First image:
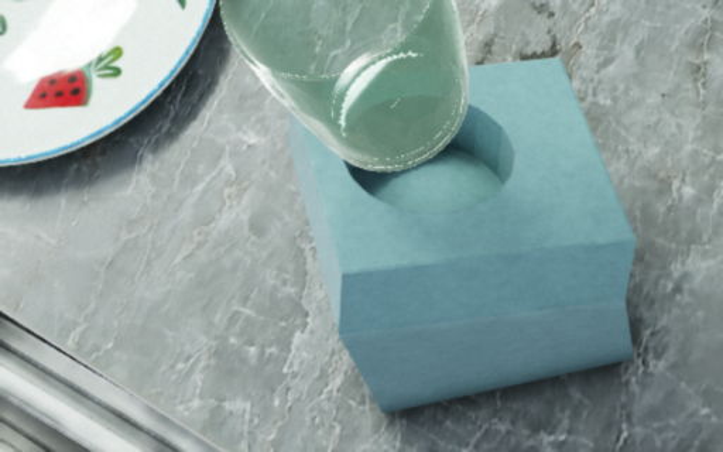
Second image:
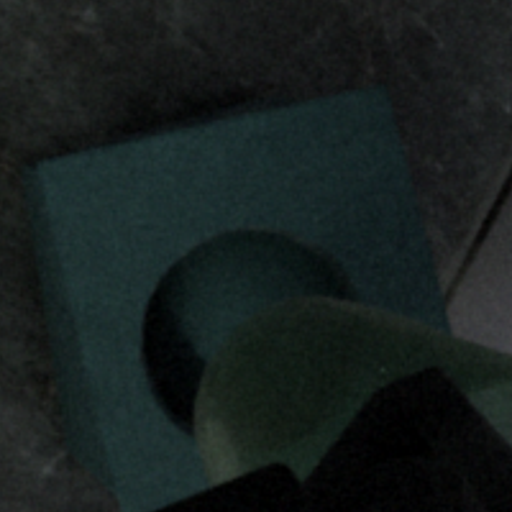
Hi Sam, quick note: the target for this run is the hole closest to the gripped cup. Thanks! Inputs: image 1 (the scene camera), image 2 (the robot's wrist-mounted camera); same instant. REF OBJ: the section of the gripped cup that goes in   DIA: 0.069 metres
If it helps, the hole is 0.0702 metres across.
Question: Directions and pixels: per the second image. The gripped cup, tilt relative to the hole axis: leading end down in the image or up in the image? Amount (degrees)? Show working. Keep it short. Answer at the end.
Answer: Leading end at (294, 395)
20 mm back along its center line: (326, 424)
If it were straight, that would be at (302, 404)
The difference has a component of 22.3 px down in the image
At about 3.87 px/mm, that's 22.3 / 3.87 = 5.8 mm
Its tail end leans asin(5.8 / 20) = 17° that way, so its leading end points up in the image
So: 17° up
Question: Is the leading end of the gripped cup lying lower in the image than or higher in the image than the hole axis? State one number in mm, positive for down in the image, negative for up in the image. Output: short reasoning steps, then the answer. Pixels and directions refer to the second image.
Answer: Leading end at (294, 395), hole at (256, 338)
Gap along the axis ≈ 31.2 mm
Pushed straight in, it lands at (283, 384)
Its miss has a component of 46.5 px down in the image
Scale that way ≈ 3.24 px/mm
Offset = 46.5 / 3.24 = 14.4 mm
So: 14.4
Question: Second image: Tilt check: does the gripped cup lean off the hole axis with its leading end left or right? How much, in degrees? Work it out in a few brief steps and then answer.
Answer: Leading end at (294, 395)
20 mm back along its center line: (326, 424)
If it were straight, that would be at (302, 404)
The difference has a component of 24.7 px right
At about 3.77 px/mm, that's 24.7 / 3.77 = 6.6 mm
Its tail end leans asin(6.6 / 20) = 19° that way, so its leading end points left
So: 19° left
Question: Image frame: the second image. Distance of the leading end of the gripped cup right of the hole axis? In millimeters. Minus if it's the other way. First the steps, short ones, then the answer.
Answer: Leading end at (294, 395), hole at (256, 338)
Gap along the axis ≈ 31.2 mm
Pushed straight in, it lands at (283, 384)
Its miss has a component of 28.0 px right
Scale that way ≈ 3.21 px/mm
Offset = 28.0 / 3.21 = 8.7 mm
So: 8.7
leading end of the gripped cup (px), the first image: (395, 105)
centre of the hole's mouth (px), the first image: (428, 152)
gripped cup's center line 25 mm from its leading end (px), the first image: (378, 73)
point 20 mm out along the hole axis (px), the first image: (431, 115)
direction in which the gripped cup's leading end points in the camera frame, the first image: [0.27, 0.44, 0.86]
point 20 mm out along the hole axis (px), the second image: (261, 342)
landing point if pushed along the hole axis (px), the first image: (391, 164)
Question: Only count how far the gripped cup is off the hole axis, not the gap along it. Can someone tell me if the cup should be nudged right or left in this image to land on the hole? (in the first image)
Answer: It should be nudged right.
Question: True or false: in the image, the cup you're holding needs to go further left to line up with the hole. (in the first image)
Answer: False
